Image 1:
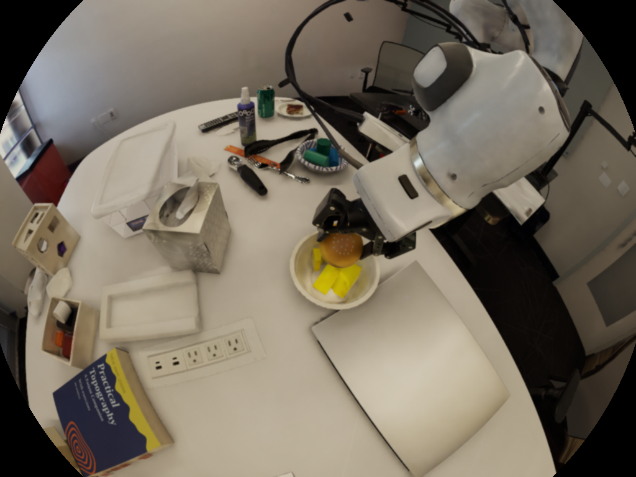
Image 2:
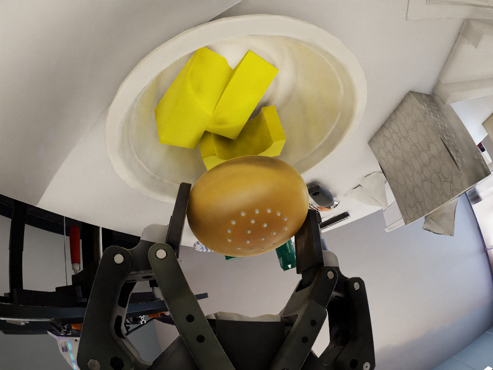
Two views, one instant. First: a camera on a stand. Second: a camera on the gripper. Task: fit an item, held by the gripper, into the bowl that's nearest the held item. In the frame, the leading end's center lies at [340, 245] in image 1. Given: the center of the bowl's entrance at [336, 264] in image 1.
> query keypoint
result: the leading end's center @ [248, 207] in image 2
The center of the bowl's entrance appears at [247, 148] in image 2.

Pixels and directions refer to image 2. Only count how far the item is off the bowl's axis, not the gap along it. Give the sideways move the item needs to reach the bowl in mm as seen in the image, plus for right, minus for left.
+9.3 mm

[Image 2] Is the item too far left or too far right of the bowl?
left

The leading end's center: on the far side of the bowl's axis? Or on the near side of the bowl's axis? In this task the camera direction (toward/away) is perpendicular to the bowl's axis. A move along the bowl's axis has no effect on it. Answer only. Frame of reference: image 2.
far side

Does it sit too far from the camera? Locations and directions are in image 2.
Yes.

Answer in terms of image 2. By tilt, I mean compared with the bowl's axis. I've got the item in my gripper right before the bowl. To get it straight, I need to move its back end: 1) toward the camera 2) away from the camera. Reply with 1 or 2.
2

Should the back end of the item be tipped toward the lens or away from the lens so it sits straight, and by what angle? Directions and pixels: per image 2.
Away from the lens, 27°
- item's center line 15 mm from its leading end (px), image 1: [343, 244]
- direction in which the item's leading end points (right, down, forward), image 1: [-0.21, 0.15, 0.97]
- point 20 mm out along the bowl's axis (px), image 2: [256, 178]
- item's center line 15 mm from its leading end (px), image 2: [252, 225]
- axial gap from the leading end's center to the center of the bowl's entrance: 27.3 mm
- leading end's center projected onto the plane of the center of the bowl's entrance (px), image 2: [237, 168]
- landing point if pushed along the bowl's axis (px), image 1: [337, 254]

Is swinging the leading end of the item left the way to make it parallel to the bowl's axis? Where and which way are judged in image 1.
no
